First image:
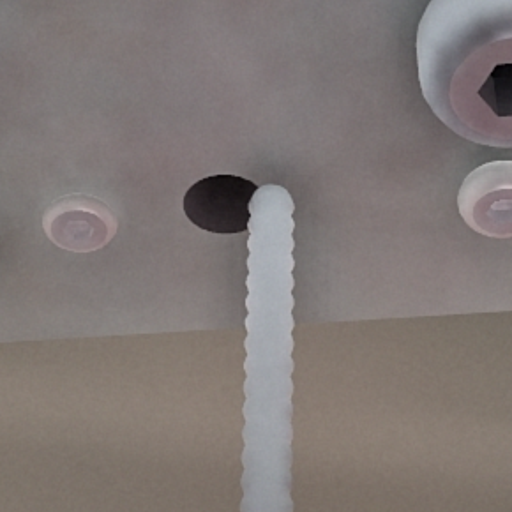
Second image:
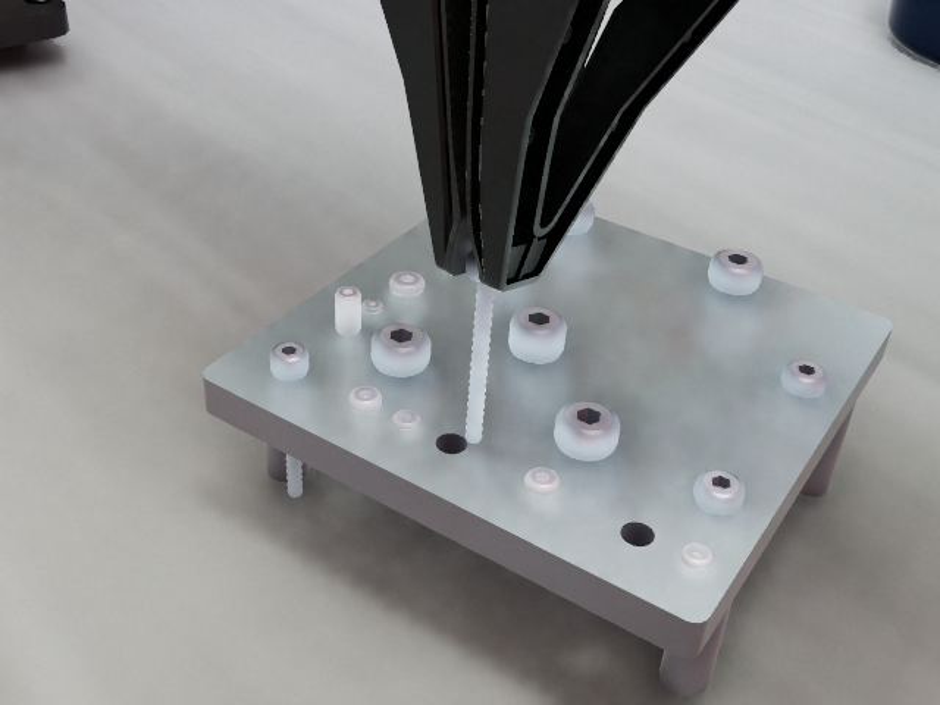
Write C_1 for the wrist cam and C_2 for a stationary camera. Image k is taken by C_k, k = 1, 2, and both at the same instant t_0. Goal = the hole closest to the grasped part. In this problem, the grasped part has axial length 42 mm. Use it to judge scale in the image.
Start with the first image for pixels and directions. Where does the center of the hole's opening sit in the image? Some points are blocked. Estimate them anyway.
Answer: [224, 204]
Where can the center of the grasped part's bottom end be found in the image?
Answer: [271, 198]
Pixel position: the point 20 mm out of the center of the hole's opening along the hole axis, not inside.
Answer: [217, 423]
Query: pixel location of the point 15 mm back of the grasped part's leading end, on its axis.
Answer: [269, 357]
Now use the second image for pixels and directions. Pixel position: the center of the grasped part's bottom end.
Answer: [473, 439]
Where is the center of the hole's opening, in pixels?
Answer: [451, 443]
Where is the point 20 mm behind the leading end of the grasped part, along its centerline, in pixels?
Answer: [480, 354]
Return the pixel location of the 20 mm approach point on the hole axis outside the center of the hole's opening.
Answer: [456, 360]
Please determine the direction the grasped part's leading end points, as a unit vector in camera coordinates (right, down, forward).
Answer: [-0.06, 0.82, 0.57]
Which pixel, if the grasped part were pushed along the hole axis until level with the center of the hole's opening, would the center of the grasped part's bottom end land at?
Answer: [472, 445]
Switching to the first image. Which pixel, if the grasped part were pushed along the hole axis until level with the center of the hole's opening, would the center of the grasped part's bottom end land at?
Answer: [271, 182]
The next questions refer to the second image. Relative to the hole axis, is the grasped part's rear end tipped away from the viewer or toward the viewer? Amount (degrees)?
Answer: 1.1° away
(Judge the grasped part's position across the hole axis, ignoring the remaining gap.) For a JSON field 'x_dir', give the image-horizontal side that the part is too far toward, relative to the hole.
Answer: right
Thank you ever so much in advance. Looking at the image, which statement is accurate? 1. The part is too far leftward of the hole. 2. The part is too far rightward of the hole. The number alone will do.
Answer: 2
